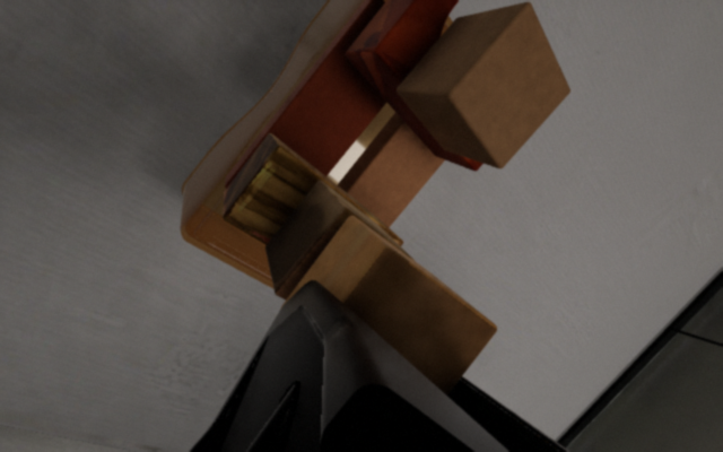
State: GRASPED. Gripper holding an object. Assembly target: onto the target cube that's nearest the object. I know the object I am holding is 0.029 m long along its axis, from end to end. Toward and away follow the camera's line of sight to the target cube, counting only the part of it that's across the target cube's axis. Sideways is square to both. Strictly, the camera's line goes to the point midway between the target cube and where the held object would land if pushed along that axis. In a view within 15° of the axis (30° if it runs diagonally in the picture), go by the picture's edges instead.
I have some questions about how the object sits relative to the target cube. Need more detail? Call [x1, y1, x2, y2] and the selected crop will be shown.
[170, 120, 480, 430]
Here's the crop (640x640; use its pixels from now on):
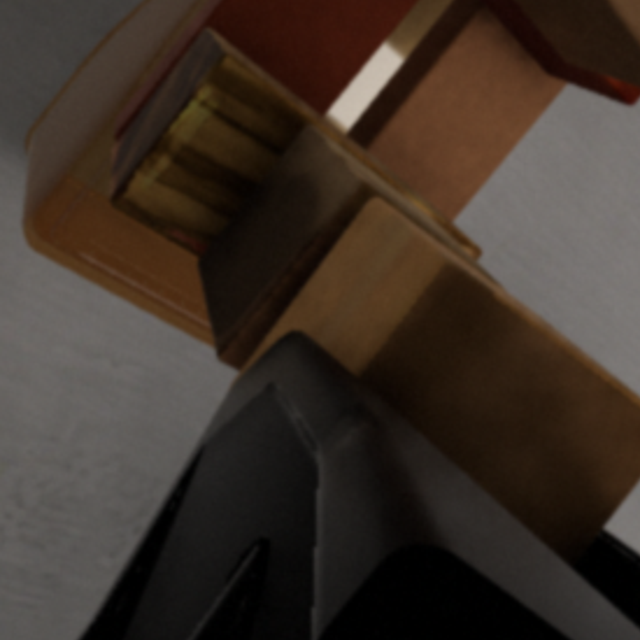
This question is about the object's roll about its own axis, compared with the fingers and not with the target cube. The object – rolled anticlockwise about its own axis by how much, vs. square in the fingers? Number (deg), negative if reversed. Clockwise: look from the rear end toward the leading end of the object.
-1
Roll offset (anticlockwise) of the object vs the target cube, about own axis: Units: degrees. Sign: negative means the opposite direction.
+1
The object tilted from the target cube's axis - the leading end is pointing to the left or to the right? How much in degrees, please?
1° right
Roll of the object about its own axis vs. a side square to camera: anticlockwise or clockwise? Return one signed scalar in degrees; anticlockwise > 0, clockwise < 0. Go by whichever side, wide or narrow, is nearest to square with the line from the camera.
+24
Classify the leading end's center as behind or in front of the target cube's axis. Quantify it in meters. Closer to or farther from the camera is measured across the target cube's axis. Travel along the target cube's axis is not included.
0.0004 m behind
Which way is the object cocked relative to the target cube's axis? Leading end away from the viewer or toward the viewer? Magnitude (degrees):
12° away
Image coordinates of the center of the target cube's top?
(372, 326)
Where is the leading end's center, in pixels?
(392, 352)
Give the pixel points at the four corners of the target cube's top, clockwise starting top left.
(363, 179), (512, 293), (380, 448), (212, 363)
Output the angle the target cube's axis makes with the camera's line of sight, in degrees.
36
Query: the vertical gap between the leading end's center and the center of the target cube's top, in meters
0.0063
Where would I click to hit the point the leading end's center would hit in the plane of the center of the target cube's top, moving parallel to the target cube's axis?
(376, 327)
